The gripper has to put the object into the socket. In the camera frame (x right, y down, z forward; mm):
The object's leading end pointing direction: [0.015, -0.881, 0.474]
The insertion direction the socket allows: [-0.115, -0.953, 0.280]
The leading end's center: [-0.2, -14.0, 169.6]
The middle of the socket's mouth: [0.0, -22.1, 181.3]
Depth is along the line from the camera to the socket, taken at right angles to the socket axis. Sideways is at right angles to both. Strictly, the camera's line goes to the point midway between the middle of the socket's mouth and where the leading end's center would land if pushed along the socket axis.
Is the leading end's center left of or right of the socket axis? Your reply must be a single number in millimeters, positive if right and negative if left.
-1.1

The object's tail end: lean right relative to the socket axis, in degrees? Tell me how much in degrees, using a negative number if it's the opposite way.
-6.7

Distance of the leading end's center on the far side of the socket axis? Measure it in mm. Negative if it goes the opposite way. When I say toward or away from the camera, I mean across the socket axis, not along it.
-9.0

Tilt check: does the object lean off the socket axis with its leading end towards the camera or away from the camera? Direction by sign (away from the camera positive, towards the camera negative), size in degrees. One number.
12.3
